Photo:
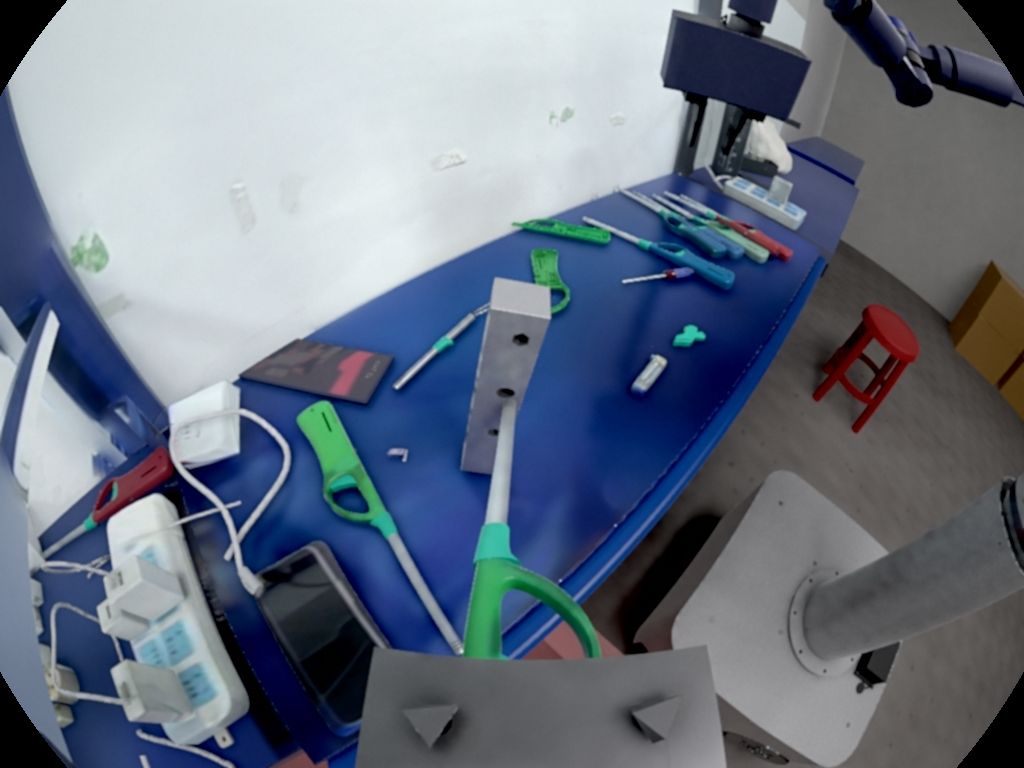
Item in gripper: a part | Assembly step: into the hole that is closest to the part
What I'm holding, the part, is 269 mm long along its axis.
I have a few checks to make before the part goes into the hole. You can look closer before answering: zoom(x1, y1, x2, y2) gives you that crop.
zoom(470, 370, 570, 470)
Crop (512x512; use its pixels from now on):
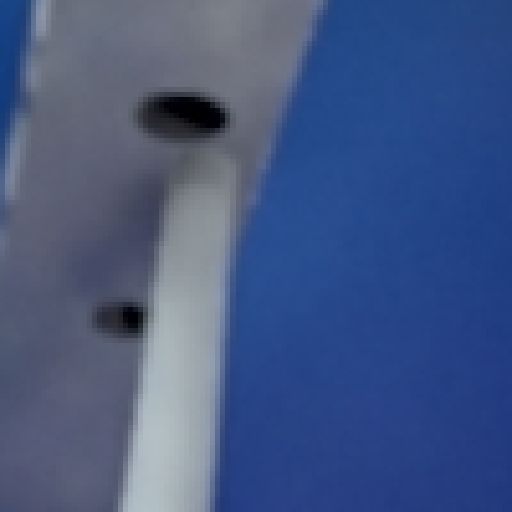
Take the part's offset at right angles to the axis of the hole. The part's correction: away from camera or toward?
Toward the camera.
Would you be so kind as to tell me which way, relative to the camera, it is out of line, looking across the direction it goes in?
Away from the camera
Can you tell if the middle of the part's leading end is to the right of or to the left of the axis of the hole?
right
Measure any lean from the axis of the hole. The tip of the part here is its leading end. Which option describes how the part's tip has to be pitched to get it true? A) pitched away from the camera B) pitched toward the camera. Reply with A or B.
B
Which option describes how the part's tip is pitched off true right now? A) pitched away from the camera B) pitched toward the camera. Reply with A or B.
A
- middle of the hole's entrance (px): (183, 117)
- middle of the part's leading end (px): (204, 167)
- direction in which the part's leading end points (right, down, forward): [0.02, -0.45, 0.89]
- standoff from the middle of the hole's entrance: 6 mm
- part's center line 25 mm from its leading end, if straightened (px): (194, 338)
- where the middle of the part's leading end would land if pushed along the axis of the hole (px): (206, 128)
